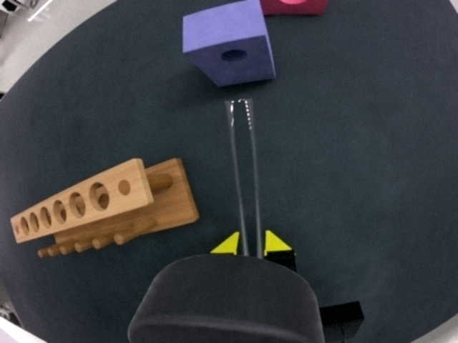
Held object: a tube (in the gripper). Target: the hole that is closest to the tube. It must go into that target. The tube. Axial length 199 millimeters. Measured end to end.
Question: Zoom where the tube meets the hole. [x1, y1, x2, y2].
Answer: [150, 30, 330, 210]
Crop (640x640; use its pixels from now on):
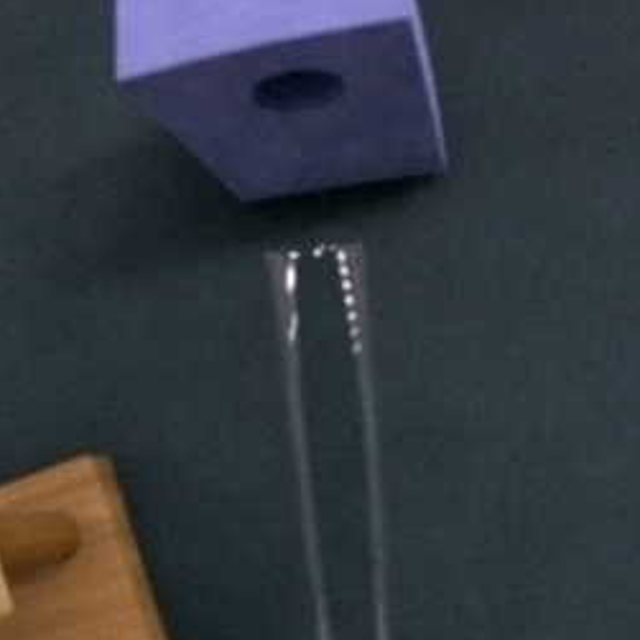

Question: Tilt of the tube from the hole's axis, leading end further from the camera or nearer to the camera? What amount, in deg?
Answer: 13° nearer

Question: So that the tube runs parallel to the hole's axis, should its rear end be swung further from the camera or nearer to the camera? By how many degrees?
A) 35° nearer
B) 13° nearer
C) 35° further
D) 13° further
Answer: B

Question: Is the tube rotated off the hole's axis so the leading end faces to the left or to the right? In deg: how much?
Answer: 1° left

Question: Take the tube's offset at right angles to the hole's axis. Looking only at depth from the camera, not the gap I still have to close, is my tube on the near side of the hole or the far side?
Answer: It's on the far side.

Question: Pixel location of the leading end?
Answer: (315, 247)

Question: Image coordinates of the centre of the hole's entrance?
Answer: (298, 90)

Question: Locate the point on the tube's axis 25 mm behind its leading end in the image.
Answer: (327, 365)

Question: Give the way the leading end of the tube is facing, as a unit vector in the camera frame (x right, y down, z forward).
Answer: [-0.11, -0.96, -0.24]

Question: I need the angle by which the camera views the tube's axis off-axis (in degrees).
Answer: 86

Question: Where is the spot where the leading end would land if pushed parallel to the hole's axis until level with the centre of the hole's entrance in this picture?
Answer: (300, 96)
